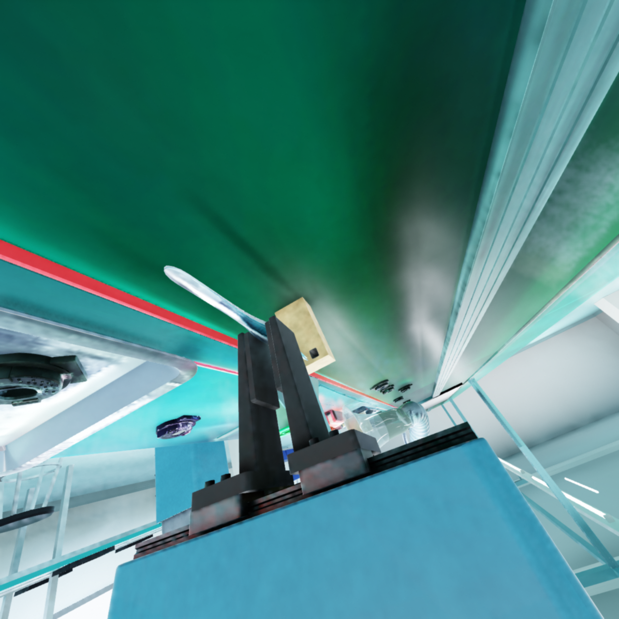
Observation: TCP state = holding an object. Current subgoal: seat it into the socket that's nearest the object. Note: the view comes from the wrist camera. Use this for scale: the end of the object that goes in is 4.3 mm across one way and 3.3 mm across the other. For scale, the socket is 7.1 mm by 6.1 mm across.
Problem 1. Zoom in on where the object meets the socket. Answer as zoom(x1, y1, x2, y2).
zoom(270, 300, 370, 400)
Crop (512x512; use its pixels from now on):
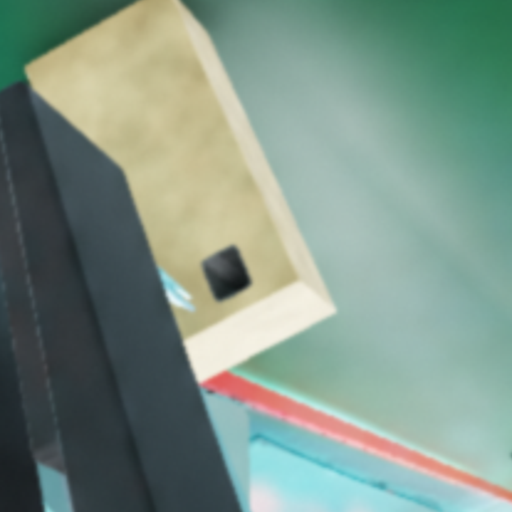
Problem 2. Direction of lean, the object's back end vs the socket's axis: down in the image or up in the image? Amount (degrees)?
up, 3°
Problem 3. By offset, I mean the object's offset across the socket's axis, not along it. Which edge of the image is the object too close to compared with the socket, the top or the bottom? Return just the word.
bottom
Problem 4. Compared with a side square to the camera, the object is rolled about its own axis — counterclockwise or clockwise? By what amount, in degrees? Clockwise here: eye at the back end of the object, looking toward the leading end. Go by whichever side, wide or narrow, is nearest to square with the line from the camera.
clockwise, 35°
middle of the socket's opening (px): [226, 273]
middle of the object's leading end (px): [191, 302]
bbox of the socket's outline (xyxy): [201, 245, 251, 301]
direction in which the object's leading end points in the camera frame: [0.42, 0.44, 0.80]
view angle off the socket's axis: 25°
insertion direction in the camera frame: [0.36, 0.41, 0.84]
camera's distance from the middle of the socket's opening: 19.9 cm
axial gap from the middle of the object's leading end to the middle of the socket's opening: 1.7 mm
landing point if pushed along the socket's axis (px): [195, 305]
